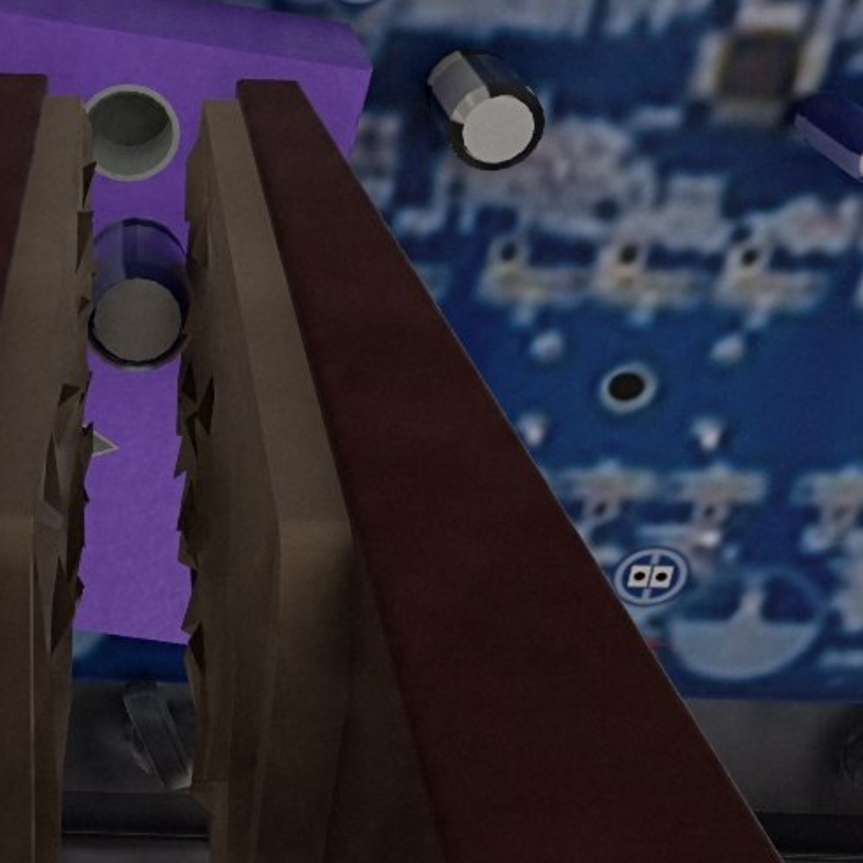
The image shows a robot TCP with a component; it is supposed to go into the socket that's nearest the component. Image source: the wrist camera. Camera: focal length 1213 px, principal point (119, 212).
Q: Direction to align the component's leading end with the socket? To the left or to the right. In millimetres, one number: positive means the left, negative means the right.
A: 1
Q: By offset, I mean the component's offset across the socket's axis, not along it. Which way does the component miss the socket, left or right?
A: right
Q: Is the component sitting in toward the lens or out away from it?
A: in
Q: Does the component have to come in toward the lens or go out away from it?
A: out
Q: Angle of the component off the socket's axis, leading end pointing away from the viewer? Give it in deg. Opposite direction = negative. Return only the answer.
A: 11
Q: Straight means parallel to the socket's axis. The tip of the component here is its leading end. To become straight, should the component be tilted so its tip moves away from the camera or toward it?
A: It should be tilted so its tip moves toward the camera.
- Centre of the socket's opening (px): (127, 133)
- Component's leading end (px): (135, 263)
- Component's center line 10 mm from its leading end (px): (137, 314)
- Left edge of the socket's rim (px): (82, 132)
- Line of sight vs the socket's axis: 21 deg
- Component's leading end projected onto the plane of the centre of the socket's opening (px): (138, 114)
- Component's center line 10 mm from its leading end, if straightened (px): (134, 347)
